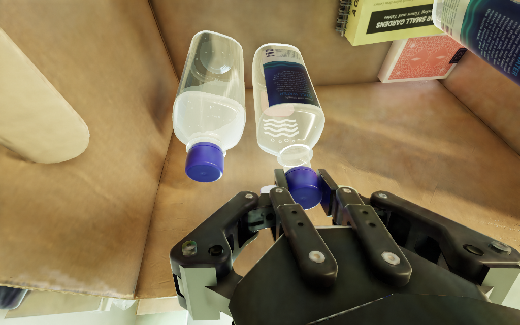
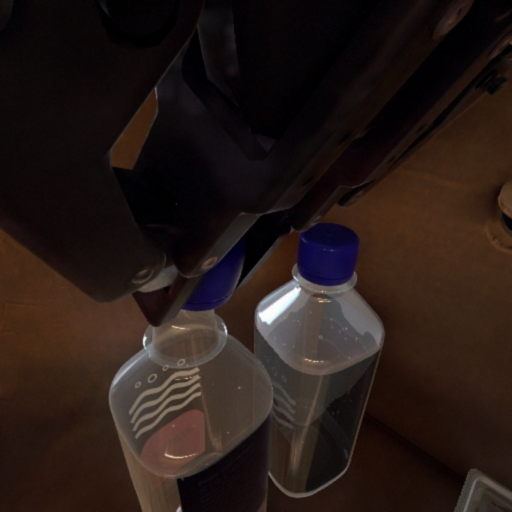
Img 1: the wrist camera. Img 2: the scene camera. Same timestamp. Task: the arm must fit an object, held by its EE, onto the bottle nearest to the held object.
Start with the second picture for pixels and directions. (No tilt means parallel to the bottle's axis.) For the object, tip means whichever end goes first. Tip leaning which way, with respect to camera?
Away from the camera.
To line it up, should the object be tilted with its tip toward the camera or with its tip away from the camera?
Tilt it 9° with its tip toward the camera.
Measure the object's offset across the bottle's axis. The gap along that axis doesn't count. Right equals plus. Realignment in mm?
-4.9 mm
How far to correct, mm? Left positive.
4.9 mm
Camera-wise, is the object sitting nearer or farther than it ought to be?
nearer
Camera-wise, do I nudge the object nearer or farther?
farther
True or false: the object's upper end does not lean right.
false
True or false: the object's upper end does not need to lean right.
true
